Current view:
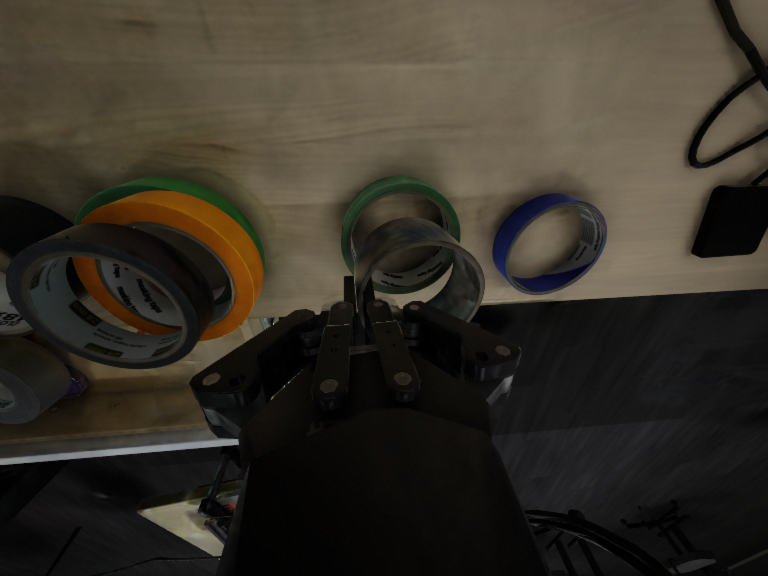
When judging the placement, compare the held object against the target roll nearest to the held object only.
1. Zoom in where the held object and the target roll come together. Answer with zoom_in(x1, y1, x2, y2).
zoom_in(270, 150, 510, 390)
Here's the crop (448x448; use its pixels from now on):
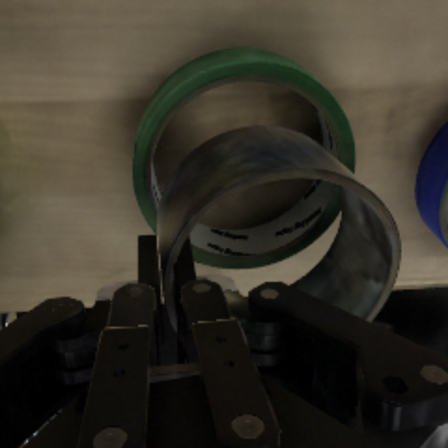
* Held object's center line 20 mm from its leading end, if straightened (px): (260, 245)
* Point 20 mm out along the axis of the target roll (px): (252, 199)
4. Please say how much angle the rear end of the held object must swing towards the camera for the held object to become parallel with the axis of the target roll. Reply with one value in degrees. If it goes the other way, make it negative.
-1
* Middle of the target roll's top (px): (245, 177)
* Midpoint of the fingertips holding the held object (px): (162, 259)
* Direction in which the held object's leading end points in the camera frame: [-0.14, -0.49, 0.86]
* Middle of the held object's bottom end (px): (252, 220)
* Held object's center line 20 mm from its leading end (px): (263, 243)
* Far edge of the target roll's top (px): (273, 265)
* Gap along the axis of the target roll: 6.7 mm
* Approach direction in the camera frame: [-0.08, -0.53, 0.84]
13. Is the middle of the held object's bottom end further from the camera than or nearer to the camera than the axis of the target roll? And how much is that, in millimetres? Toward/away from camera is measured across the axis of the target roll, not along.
Further, 16.1 mm
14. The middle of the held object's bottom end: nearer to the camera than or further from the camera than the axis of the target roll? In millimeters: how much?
Further, 16.1 mm
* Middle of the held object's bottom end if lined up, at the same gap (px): (247, 184)
